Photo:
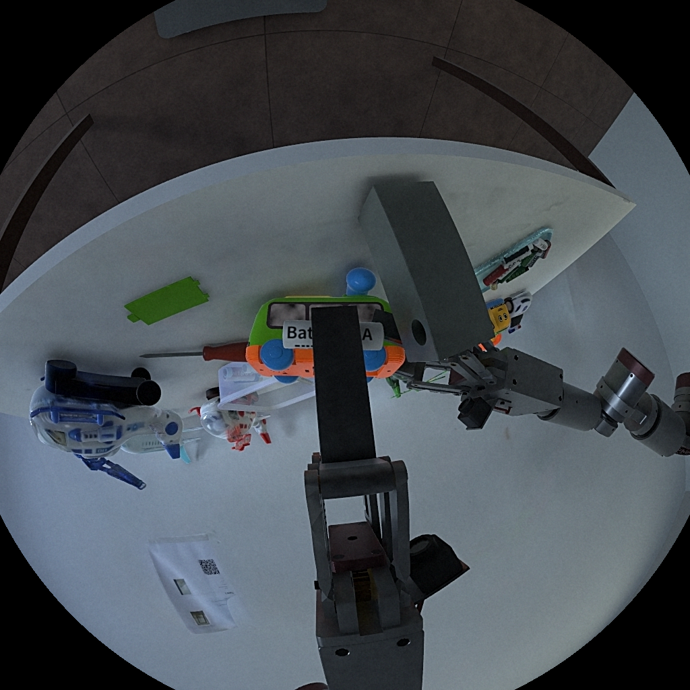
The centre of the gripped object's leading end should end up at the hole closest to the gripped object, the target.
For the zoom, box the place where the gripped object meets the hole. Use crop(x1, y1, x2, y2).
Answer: crop(270, 200, 480, 410)
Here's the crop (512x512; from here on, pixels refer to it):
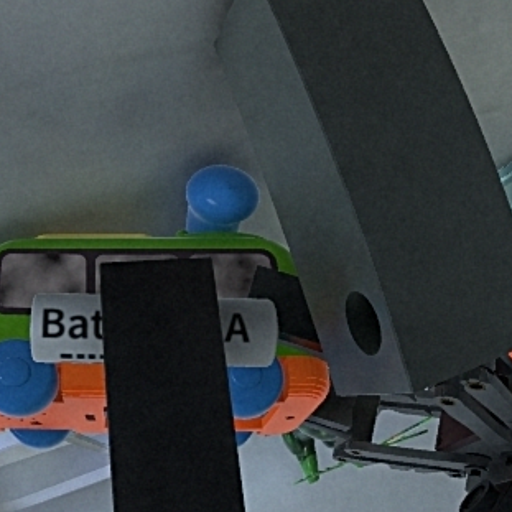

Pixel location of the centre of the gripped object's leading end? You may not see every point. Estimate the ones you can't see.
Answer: (276,333)

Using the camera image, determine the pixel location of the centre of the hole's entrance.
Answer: (362,323)

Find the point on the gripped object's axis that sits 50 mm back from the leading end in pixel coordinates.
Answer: (34,327)

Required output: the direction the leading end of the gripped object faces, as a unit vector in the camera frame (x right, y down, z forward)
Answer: [0.99, 0.02, 0.10]

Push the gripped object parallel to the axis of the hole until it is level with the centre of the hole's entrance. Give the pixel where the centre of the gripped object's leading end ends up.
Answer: (362,305)

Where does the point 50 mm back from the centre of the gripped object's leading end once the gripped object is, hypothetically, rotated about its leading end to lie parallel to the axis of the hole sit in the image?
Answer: (44,408)

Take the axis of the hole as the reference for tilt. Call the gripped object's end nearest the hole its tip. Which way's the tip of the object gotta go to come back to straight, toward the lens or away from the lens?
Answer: Away

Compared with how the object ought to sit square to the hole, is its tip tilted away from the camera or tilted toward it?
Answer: Toward it

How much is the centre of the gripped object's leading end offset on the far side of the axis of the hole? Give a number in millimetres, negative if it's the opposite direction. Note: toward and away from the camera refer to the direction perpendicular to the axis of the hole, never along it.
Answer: -3

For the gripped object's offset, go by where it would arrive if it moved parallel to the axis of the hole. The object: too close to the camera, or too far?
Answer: Too close

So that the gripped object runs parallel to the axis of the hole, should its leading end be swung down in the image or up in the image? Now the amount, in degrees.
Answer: up, 19.1°

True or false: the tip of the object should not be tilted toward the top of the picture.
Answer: False

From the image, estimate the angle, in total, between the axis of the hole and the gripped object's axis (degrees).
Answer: 19.8°
